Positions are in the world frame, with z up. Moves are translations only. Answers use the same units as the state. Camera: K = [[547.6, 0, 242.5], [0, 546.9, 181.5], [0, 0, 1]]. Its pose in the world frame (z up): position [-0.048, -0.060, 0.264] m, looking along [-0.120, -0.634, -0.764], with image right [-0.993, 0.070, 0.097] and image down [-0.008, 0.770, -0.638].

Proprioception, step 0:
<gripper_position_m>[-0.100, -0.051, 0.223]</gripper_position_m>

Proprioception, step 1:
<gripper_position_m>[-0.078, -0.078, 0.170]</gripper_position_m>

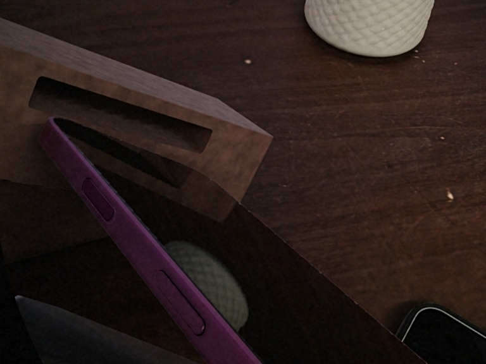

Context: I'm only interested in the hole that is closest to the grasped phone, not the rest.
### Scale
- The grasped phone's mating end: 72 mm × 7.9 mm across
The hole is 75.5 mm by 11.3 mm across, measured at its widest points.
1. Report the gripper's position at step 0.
[-0.100, -0.051, 0.223]
